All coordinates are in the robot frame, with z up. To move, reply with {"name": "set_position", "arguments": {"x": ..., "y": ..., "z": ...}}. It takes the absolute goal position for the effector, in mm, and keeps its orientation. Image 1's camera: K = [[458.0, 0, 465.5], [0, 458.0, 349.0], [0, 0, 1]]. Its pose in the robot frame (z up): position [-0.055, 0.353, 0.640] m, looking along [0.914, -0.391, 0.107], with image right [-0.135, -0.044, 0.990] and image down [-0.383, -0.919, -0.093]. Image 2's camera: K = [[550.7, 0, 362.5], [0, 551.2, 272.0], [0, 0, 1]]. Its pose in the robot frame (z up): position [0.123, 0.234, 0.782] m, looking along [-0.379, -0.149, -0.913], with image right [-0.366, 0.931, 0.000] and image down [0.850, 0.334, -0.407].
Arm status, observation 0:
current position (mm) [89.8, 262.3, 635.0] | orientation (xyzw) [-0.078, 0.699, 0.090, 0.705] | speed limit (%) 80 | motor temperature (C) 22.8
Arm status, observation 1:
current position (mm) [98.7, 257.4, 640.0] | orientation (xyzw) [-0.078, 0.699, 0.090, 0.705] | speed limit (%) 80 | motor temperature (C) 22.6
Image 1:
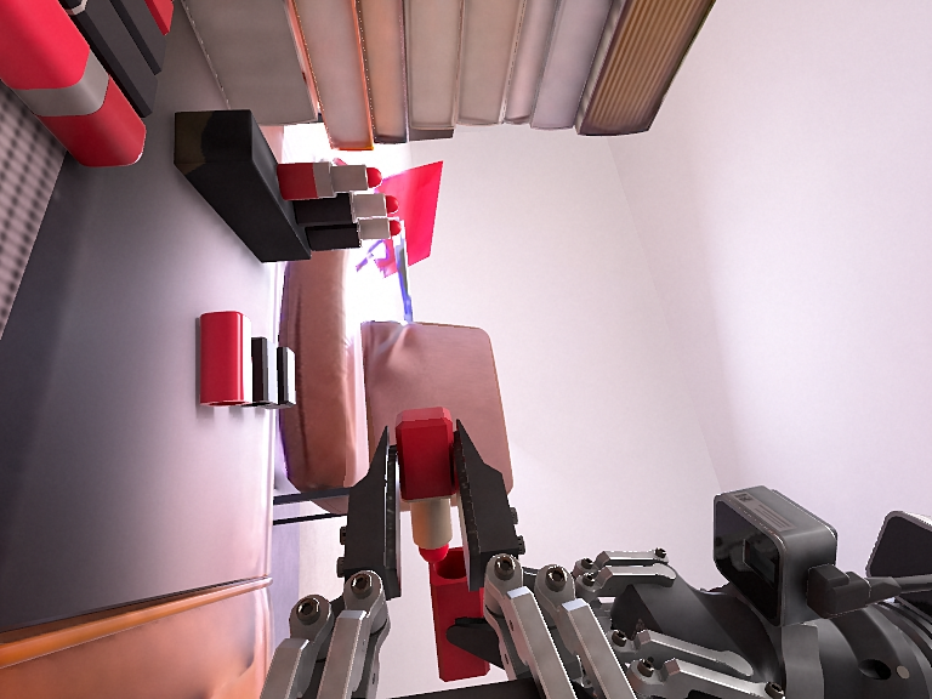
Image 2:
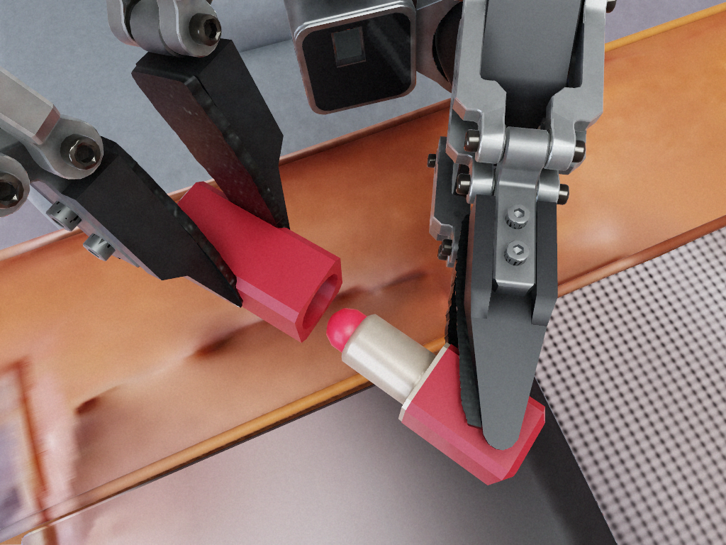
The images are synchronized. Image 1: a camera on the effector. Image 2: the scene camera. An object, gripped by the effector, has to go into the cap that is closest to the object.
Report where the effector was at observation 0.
[89.8, 262.3, 635.0]
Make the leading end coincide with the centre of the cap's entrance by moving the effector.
{"name": "set_position", "arguments": {"x": 97.8, "y": 254.2, "z": 647.7}}
